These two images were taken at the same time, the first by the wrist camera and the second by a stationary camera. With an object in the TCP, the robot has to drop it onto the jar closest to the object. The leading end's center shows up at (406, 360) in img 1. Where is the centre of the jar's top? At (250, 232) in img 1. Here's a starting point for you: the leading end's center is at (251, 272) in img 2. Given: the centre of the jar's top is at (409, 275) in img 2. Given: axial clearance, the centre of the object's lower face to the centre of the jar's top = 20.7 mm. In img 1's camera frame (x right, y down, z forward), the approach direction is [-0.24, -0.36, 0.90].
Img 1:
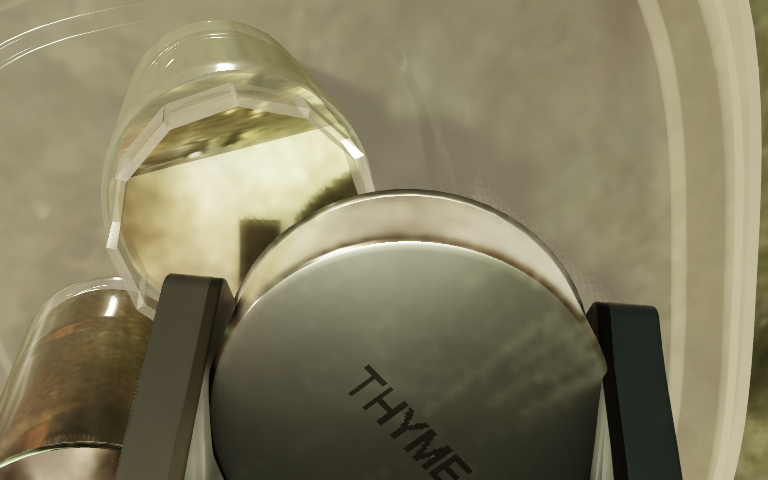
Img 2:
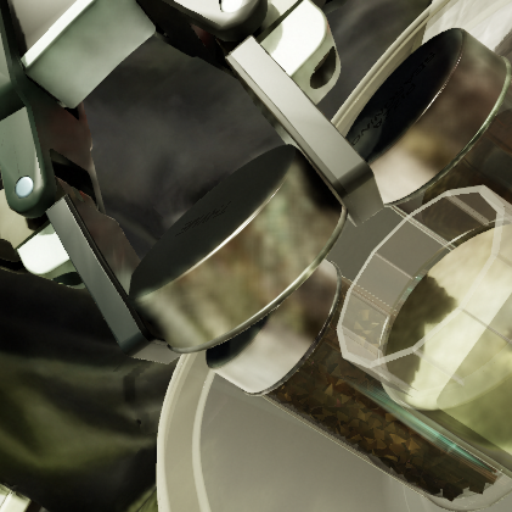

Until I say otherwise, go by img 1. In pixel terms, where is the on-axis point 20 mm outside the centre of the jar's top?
(264, 293)

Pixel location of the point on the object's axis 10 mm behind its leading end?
(407, 405)

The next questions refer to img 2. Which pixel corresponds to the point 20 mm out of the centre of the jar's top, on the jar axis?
(320, 214)

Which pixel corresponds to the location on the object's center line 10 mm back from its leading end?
(218, 235)

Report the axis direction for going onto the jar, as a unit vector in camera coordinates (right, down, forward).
[0.84, 0.52, 0.14]

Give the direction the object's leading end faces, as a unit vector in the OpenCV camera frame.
[0.68, 0.70, 0.22]

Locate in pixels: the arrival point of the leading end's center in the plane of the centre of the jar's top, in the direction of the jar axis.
(333, 325)

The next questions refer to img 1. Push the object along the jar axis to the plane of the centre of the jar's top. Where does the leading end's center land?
(369, 290)

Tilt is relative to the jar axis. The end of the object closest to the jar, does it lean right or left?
It leans right.

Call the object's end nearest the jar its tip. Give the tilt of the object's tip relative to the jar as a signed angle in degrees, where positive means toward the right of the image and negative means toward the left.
+14°

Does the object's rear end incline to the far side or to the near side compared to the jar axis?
Near side

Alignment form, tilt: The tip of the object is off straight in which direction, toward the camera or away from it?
The tip is off straight by 6° away from the camera.

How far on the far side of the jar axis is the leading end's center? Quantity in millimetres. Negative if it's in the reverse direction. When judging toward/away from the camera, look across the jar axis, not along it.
15.4

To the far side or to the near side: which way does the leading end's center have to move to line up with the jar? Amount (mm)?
15.4 mm to the near side
